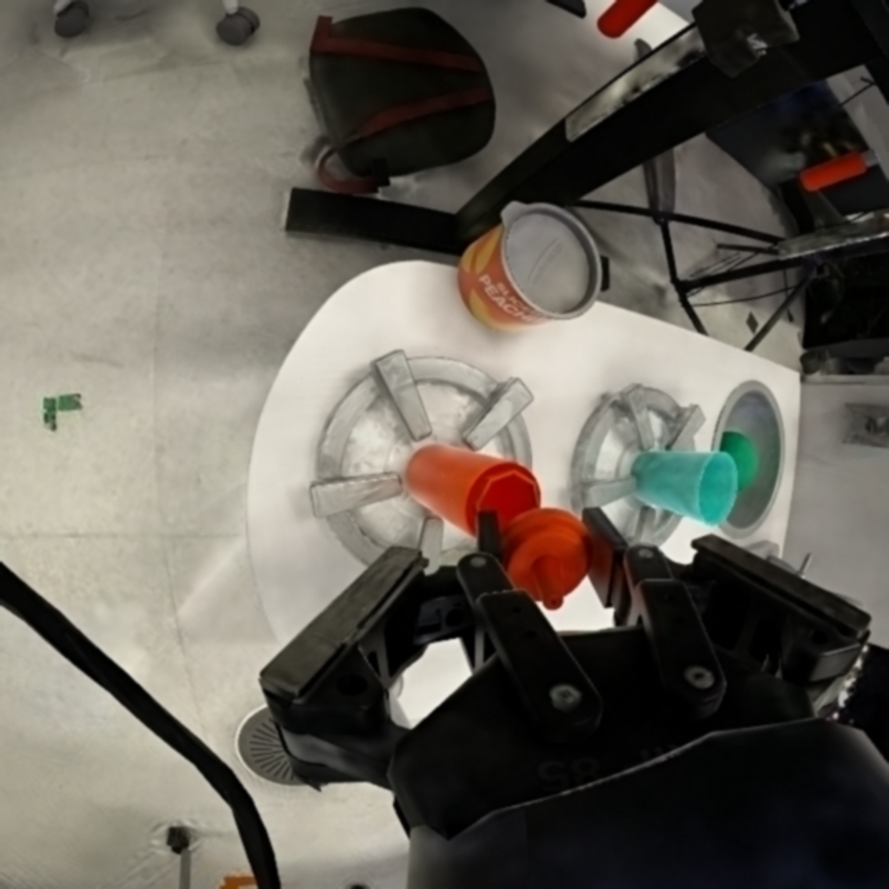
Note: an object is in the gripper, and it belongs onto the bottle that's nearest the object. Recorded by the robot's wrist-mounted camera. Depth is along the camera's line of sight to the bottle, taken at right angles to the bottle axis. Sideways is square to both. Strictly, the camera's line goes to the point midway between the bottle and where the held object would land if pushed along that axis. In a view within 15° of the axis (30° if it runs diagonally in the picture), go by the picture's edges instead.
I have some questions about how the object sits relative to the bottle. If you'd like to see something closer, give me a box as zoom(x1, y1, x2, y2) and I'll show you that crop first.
zoom(460, 450, 700, 690)
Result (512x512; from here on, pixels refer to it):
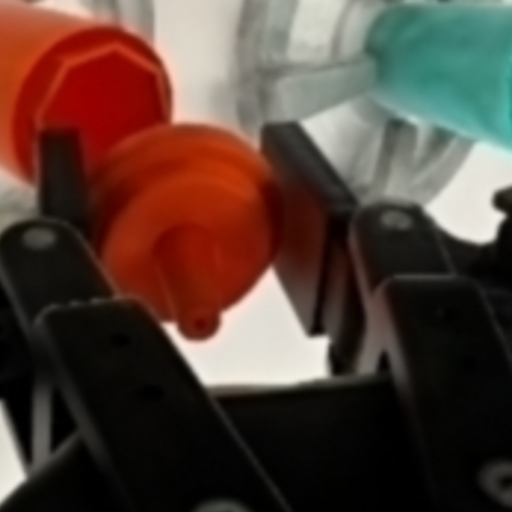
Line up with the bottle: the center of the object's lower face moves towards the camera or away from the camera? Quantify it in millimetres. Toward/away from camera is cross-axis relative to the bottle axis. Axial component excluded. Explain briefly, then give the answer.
Leading end at [176, 216], bottle at [106, 122]
Gap along the axis ≈ 22.5 mm
Pushed straight on, it lands at [109, 183]
Its miss has a component of 28.5 px away from the camera
Scale that way ≈ 4.47 px/mm
Offset = 28.5 / 4.47 = 6.4 mm
Answer: 6.4 mm towards
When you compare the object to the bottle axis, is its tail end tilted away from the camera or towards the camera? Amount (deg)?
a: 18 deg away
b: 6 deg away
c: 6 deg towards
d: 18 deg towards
d
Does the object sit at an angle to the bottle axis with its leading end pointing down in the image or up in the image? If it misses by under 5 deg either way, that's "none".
up
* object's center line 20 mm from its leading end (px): [195, 280]
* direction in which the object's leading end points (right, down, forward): [0.05, -0.26, 0.96]
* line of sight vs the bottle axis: 33 deg
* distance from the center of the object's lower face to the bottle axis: 11.9 mm
